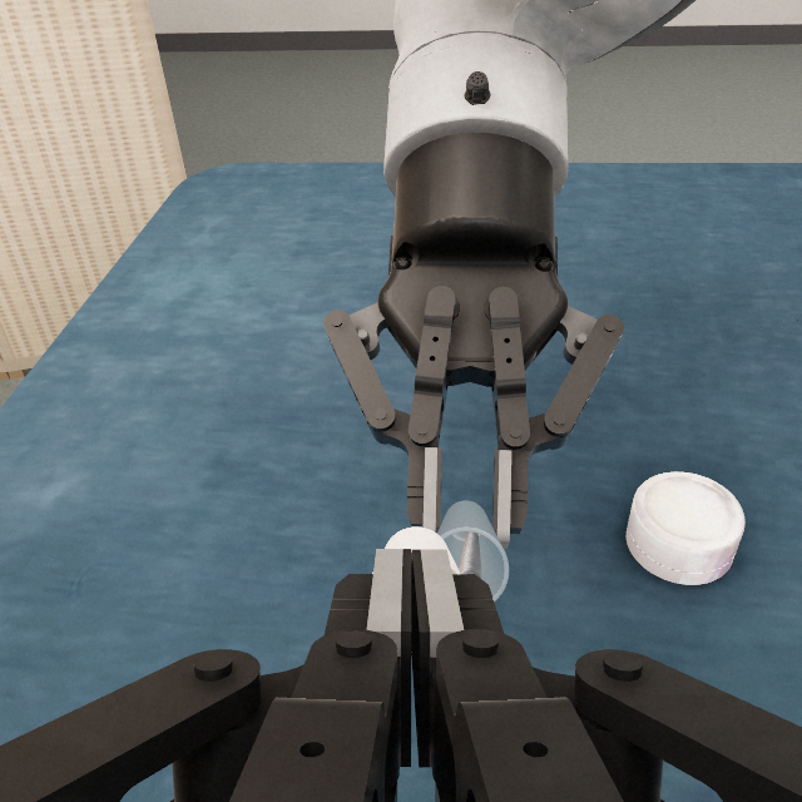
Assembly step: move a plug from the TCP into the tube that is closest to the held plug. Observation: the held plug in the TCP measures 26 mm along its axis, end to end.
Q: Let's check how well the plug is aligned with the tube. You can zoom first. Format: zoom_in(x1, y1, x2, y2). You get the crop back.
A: zoom_in(310, 390, 590, 670)
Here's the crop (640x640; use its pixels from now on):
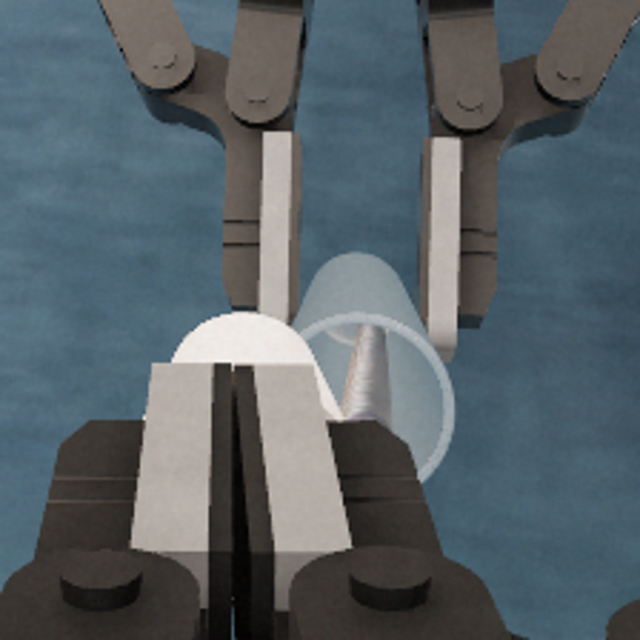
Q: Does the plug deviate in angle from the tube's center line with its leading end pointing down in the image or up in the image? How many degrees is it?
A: Unclear from this view: probably between 37° up and 2° down. A closer look or another angle would help.
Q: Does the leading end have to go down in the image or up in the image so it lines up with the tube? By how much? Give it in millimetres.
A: Down, 4.8 mm
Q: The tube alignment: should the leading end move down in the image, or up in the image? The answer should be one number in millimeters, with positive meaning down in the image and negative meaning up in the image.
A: 4.8
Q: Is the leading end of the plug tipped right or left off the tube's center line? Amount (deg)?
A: Hard to tell from this view: somewhere between 21° left and 18° right. I'd look again from closer, or from another side.
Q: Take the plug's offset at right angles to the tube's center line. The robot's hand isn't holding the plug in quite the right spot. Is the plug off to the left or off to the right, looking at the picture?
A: It's off to the left.
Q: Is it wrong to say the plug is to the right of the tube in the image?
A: Yes
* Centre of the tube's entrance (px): (359, 409)
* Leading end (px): (243, 383)
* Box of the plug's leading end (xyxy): [167, 309, 320, 455]
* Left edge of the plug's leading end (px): (167, 384)
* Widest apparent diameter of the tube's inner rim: 172 px
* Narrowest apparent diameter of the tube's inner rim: 165 px
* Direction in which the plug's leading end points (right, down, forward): [0.02, -0.16, 0.99]
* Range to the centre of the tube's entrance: 20.5 cm
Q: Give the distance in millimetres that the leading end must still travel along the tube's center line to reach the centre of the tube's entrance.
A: Unclear from nearly end-on: about 14 to 36 mm. A side view would help.
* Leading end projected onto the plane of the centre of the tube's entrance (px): (253, 365)
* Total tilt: 15°
